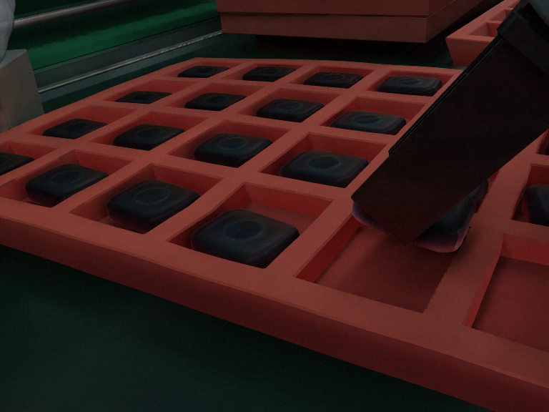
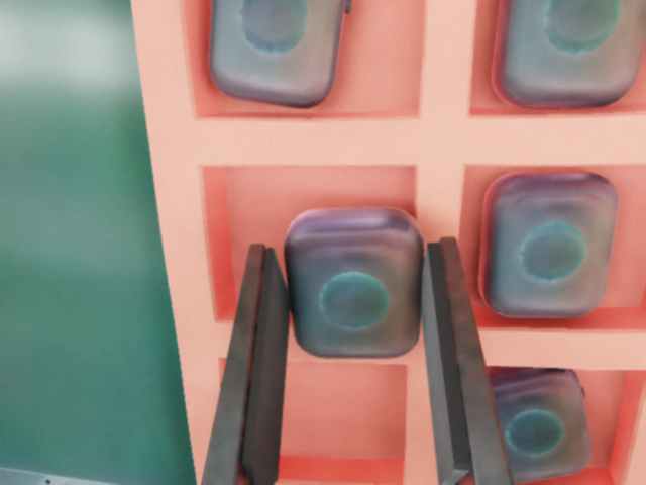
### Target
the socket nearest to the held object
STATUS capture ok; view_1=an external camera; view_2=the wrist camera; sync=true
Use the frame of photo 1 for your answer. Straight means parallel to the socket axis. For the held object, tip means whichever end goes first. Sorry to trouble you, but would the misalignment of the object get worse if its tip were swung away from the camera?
Yes

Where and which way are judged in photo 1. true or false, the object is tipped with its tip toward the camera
false

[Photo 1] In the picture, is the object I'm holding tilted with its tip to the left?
Yes

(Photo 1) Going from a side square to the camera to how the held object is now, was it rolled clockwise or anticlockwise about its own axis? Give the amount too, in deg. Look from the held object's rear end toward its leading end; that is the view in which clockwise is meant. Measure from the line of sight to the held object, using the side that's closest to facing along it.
9° clockwise

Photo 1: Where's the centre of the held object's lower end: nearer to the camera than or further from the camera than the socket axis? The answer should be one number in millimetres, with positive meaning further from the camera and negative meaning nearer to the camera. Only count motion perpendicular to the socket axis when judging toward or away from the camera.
12.4

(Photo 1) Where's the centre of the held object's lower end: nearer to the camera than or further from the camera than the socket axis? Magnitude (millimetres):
12.4 mm further

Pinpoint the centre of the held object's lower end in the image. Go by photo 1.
(410, 217)

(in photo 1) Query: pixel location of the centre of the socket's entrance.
(386, 250)

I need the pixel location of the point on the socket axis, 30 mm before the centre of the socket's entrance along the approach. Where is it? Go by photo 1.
(387, 190)

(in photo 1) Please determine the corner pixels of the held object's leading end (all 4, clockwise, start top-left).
(375, 181), (474, 215), (453, 260), (344, 219)

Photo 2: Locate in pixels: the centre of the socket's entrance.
(309, 250)

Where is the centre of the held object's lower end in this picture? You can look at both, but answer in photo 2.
(354, 277)

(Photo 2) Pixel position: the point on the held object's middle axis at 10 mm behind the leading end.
(354, 296)

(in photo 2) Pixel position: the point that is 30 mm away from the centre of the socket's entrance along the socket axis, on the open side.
(297, 285)

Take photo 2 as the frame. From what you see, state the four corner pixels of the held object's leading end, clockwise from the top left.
(284, 208), (421, 204), (416, 338), (299, 338)

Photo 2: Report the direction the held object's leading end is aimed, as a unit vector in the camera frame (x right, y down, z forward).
[0.08, -0.48, 0.87]

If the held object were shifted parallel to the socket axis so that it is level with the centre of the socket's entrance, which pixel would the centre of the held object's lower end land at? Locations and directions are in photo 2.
(355, 266)

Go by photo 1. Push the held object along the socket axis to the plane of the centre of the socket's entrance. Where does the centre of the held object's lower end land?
(410, 236)

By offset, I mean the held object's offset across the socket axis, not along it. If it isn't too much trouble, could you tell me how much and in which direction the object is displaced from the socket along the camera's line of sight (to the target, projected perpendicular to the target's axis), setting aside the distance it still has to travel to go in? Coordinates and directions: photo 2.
2.5 mm away from the camera
